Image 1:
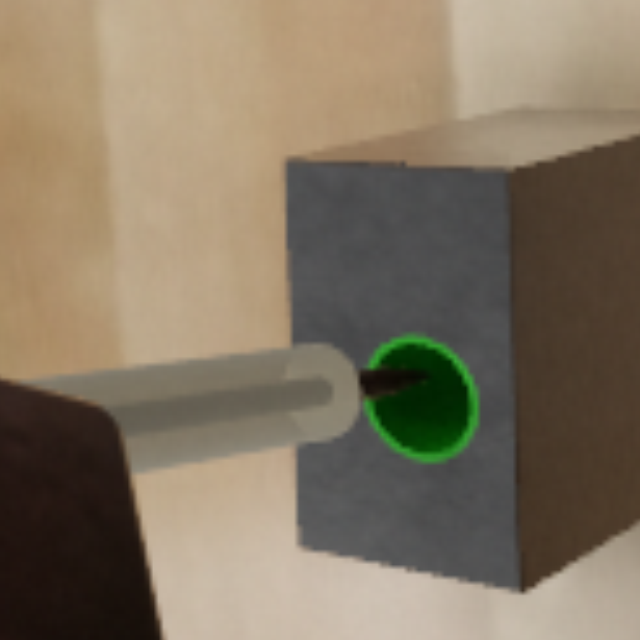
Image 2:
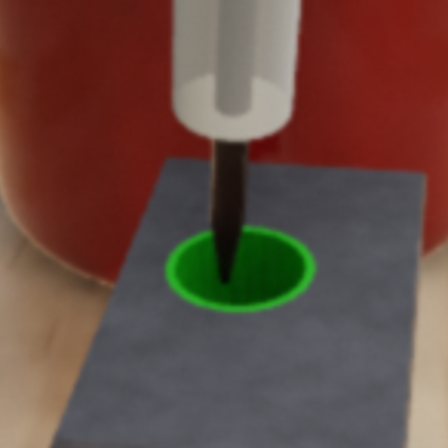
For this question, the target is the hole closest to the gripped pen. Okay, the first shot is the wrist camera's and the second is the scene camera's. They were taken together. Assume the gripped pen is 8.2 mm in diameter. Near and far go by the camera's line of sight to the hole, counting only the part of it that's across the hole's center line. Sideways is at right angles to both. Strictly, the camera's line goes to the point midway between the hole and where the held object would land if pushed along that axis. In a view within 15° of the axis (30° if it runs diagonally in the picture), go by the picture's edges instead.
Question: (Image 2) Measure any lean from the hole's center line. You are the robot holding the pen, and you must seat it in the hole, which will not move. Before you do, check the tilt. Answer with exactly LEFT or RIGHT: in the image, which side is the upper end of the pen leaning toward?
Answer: RIGHT

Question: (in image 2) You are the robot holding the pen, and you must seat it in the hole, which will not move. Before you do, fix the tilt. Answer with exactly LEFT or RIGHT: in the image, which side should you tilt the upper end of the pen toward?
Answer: LEFT

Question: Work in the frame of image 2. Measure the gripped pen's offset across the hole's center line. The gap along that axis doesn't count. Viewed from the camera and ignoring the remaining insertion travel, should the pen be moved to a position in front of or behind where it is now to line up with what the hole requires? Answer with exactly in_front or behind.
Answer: behind

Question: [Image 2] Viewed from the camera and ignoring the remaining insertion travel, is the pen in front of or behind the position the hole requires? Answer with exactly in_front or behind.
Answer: in_front

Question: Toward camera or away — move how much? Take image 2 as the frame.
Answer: 2.1 mm away from the camera.

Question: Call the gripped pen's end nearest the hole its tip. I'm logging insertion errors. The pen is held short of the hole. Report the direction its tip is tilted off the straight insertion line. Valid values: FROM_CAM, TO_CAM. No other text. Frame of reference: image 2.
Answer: FROM_CAM

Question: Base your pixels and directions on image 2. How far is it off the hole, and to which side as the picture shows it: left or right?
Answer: 1.3 mm to the left
